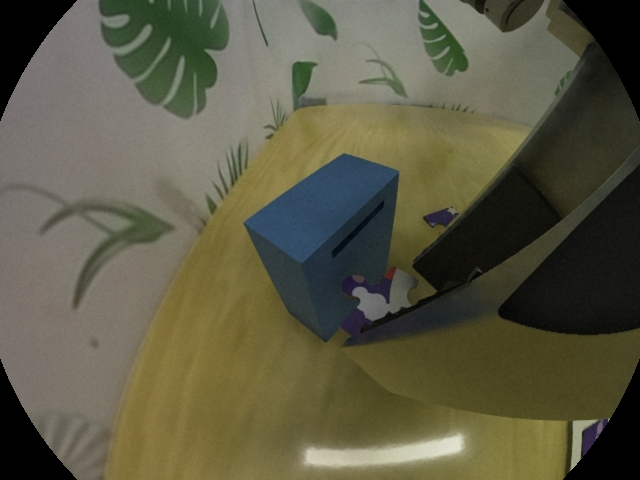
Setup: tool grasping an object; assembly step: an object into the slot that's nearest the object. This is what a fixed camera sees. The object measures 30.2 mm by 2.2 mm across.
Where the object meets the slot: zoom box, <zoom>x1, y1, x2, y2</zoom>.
<zoom>180, 180, 420, 420</zoom>
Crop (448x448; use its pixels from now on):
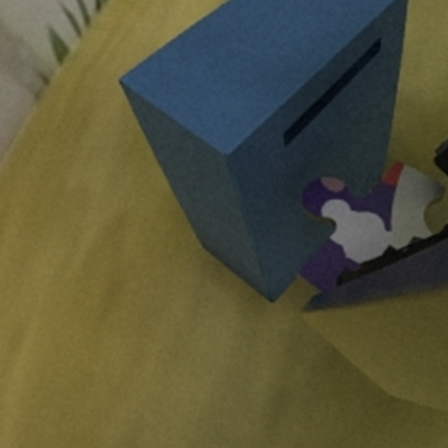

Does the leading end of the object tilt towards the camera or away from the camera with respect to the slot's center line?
away

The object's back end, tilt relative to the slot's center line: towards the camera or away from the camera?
towards

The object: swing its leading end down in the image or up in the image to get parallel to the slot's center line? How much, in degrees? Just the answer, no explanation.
up, 1°

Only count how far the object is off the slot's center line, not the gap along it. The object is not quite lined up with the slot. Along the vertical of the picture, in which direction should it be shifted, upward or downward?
Upward

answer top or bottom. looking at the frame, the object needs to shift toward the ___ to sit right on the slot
top

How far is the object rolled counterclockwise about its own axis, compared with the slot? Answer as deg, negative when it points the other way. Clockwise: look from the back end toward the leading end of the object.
-2

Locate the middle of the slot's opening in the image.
[338, 86]

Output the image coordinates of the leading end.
[307, 187]

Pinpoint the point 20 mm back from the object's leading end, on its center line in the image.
[395, 242]

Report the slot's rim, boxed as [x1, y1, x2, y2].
[282, 35, 381, 148]

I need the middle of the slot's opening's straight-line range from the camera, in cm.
8.2 cm

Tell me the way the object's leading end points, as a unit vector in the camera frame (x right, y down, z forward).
[-0.71, -0.40, 0.58]

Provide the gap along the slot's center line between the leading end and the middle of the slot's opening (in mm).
3.2 mm

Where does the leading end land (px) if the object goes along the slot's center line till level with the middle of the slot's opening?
[295, 179]

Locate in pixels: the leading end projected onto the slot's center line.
[352, 93]
